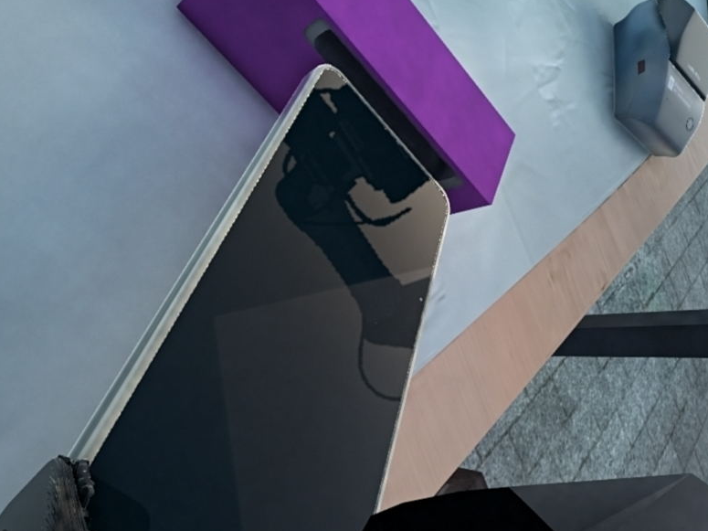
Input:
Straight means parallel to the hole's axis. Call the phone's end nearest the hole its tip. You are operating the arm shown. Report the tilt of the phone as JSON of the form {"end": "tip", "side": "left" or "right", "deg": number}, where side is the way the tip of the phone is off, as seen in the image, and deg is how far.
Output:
{"end": "tip", "side": "left", "deg": 4}
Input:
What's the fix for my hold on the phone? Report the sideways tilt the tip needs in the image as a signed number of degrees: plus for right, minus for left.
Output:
4°
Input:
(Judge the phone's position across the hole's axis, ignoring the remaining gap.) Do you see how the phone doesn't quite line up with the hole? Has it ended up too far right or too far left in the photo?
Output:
It's ended up too far right.
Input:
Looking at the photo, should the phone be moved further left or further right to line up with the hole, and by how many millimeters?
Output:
Further left, 4.1 mm
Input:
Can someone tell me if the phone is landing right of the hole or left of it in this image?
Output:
It's landing right of it.
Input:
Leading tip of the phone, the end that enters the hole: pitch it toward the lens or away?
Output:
Toward the lens
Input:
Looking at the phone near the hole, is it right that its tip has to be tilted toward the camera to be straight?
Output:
Yes
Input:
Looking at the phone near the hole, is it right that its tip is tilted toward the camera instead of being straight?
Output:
No
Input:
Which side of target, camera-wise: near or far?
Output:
Far.
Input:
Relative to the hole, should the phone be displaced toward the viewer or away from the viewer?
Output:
Toward the viewer
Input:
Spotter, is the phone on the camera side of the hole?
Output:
No
